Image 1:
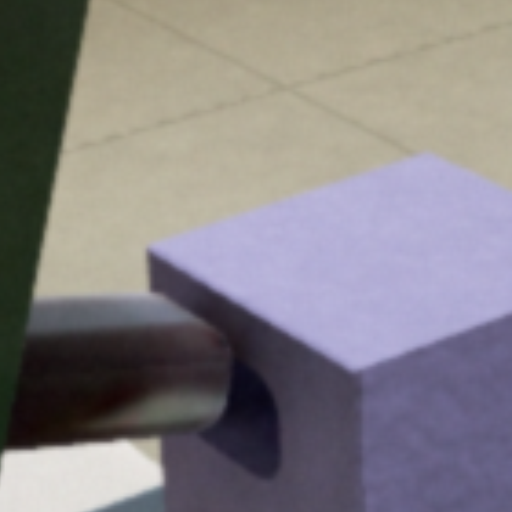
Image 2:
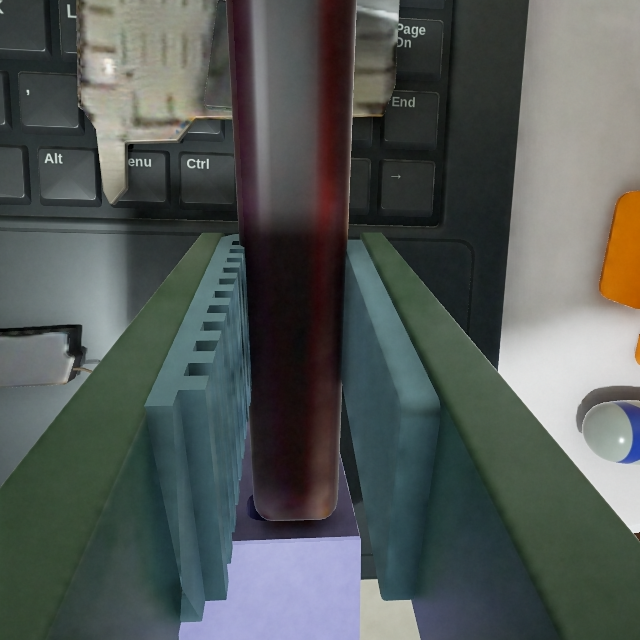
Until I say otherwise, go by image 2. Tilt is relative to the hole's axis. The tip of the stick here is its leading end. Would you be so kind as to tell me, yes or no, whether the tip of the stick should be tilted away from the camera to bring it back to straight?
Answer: No

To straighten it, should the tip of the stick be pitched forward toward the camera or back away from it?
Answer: The tip should be pitched forward toward the camera.

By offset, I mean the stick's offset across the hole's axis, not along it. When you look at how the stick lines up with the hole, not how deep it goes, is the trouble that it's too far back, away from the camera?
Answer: No

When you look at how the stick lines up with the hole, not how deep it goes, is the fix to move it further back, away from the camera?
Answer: Yes

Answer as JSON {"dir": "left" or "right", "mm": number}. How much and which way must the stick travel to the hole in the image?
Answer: {"dir": "left", "mm": 1.7}

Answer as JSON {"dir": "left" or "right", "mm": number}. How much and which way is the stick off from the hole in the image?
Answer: {"dir": "right", "mm": 1.7}

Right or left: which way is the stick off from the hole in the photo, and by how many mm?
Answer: Right, 1.7 mm
